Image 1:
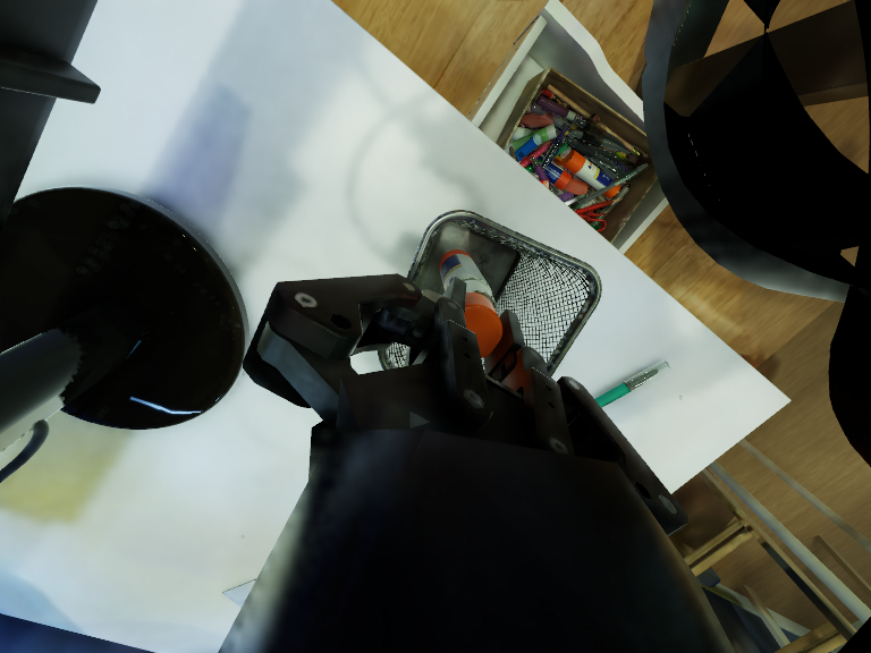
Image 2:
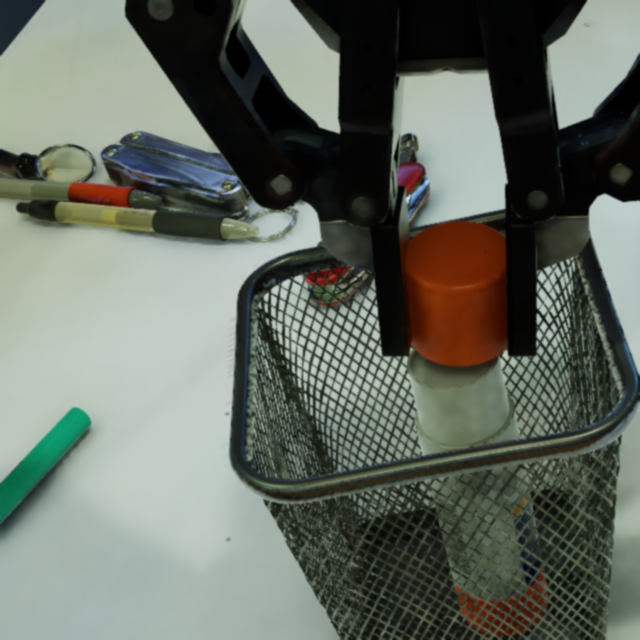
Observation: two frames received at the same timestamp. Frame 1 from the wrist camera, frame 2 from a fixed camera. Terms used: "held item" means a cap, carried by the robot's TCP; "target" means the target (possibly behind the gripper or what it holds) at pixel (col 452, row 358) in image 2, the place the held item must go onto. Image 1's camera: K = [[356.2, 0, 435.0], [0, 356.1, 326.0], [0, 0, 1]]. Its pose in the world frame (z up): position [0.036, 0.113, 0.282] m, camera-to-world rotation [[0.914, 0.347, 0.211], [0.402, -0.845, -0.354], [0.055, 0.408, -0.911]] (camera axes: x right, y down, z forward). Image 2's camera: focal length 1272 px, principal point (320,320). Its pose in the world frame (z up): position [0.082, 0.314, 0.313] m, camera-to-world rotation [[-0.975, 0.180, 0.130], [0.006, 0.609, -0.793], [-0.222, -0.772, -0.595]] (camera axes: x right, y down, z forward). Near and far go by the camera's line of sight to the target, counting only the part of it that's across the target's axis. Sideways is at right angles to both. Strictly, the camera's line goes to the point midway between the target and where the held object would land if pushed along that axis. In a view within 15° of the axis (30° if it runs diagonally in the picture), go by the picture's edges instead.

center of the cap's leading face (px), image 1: (469,317)
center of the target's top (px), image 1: (475,311)
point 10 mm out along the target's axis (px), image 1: (478,318)
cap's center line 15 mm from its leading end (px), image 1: (471,326)
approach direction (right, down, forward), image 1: [-0.06, -0.41, 0.91]
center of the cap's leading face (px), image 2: (461,329)
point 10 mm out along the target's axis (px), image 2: (446,328)
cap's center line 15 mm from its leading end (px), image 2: (458,285)
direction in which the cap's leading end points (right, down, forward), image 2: [0.12, 0.74, 0.66]
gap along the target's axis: 6.9 mm
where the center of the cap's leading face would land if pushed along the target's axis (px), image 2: (465,350)
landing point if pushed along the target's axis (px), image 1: (467,312)
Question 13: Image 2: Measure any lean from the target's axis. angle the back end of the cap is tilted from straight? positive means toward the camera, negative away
+4°
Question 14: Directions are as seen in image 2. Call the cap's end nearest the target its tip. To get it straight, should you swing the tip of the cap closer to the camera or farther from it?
closer
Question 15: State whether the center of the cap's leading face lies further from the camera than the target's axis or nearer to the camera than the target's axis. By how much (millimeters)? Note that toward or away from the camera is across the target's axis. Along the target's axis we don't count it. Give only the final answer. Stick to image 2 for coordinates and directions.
2.2 mm further
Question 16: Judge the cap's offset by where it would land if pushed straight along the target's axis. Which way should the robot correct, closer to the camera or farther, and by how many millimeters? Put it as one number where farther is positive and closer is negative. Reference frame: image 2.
-2.2 mm
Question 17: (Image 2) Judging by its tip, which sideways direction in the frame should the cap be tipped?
Right
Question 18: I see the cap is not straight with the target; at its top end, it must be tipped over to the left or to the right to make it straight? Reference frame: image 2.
It must be tipped to the left.
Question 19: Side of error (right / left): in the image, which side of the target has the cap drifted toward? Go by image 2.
Right
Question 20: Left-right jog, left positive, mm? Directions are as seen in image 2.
3.8 mm
